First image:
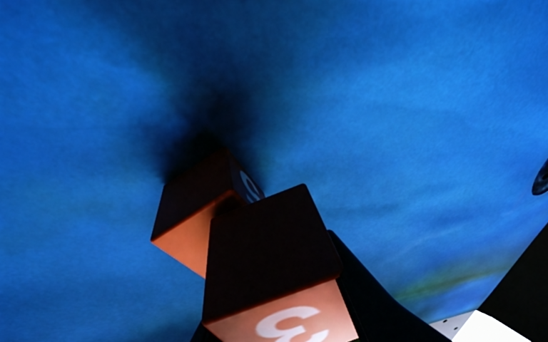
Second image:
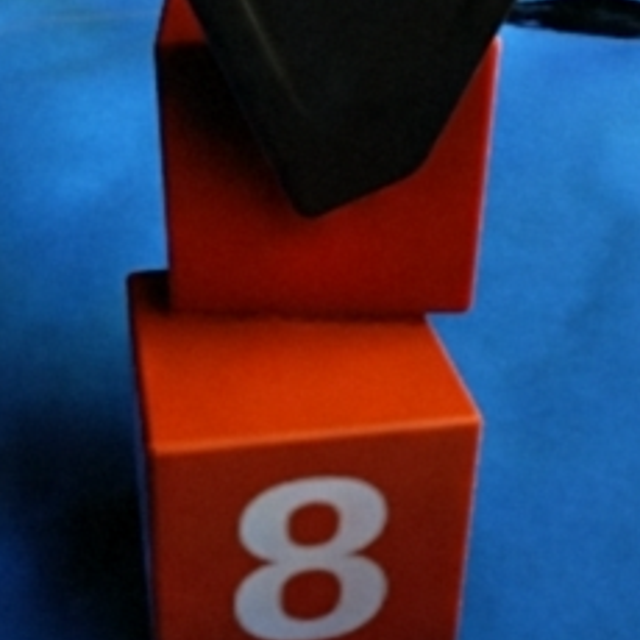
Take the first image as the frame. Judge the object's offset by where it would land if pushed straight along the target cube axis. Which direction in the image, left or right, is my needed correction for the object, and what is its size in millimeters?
Left, 17 mm

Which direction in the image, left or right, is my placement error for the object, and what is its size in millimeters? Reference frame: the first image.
Right, 17 mm

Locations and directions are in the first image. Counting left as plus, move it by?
17 mm

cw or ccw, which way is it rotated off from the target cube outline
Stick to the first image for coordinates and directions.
cw

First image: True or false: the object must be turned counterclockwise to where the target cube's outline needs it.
True

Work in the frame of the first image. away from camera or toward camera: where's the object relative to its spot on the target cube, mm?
toward camera, 1 mm

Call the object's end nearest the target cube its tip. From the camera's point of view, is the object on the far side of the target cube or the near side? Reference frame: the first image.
The near side

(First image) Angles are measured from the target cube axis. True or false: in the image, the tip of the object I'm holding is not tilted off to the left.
True
